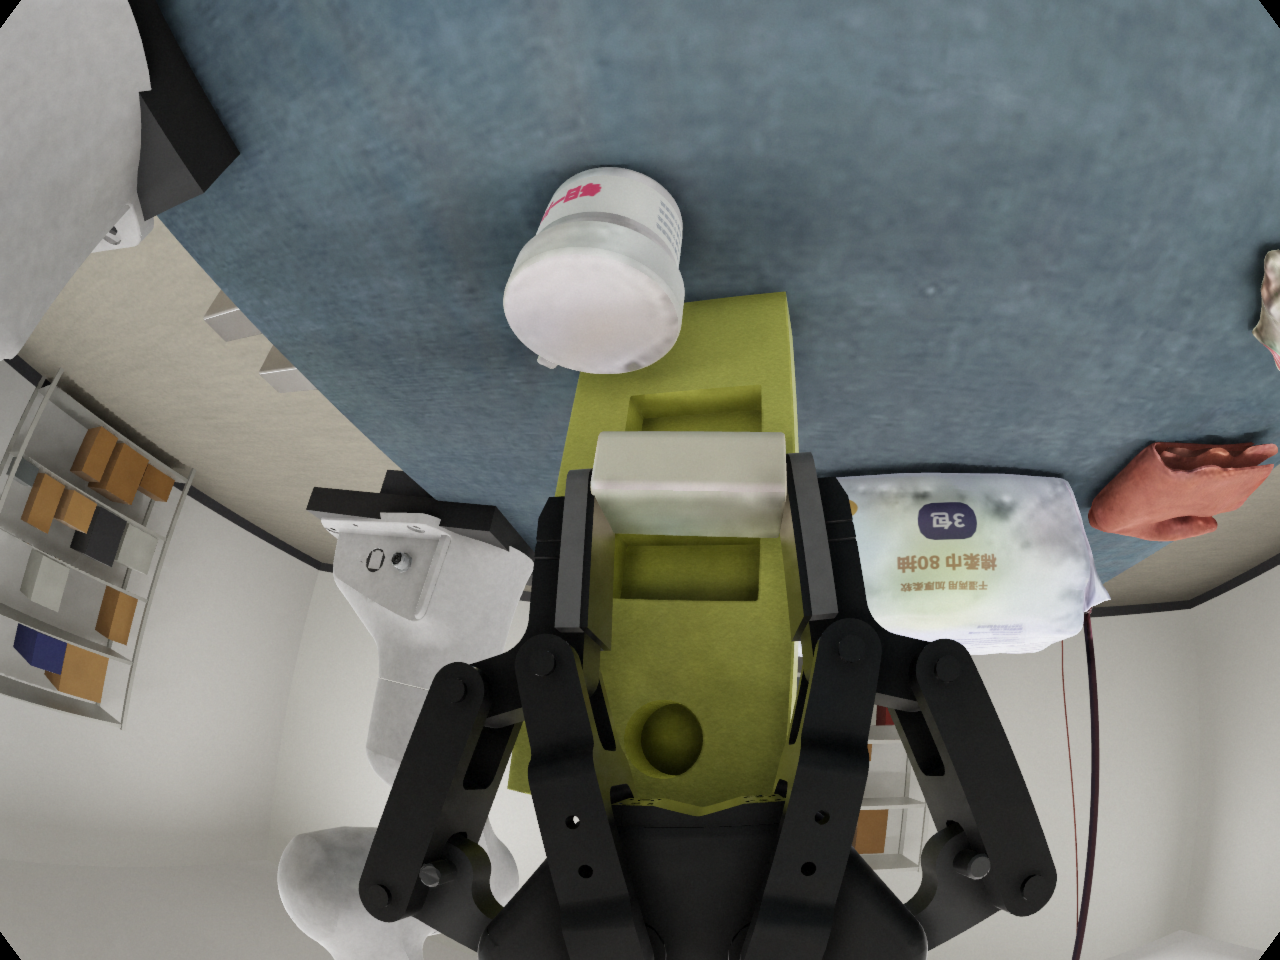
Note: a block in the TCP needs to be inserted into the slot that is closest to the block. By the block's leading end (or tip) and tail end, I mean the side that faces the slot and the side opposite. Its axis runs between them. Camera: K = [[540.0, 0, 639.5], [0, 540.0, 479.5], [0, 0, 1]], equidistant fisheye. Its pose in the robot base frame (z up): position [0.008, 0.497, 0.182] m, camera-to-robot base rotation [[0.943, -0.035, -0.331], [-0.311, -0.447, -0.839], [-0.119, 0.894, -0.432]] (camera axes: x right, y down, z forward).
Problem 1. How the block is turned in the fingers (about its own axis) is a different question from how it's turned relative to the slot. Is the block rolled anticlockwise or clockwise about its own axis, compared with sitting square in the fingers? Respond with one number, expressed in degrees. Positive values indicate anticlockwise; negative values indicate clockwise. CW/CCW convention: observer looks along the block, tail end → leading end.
-6
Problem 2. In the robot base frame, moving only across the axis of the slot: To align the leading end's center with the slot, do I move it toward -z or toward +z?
+z
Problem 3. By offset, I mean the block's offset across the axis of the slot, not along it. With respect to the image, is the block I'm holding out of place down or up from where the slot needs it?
up
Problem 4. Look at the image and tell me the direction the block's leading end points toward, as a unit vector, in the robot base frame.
[-0.15, -0.99, 0.02]
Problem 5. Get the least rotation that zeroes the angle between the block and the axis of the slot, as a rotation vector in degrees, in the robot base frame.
[1, 0, 9]
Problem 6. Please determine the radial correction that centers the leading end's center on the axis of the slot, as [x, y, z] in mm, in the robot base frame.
[-10.3, 0.0, 5.9]
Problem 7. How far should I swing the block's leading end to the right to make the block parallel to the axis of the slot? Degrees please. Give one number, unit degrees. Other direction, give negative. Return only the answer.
9
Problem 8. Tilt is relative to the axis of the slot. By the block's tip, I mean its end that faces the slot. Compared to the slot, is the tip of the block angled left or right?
Left.
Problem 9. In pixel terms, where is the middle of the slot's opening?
(680, 563)
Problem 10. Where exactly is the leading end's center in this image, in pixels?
(696, 509)
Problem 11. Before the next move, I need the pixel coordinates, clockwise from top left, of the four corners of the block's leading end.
(620, 480), (778, 482), (778, 540), (613, 535)
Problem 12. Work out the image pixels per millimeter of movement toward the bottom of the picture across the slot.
3.2
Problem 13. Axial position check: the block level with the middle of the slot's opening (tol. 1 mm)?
No
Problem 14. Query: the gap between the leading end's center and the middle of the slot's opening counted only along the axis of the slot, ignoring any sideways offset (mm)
25.8
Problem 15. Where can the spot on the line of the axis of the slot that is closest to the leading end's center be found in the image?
(654, 531)
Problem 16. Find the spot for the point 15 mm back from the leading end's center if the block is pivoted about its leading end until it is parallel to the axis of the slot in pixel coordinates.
(681, 482)
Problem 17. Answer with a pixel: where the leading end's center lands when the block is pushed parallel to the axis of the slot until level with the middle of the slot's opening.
(715, 544)
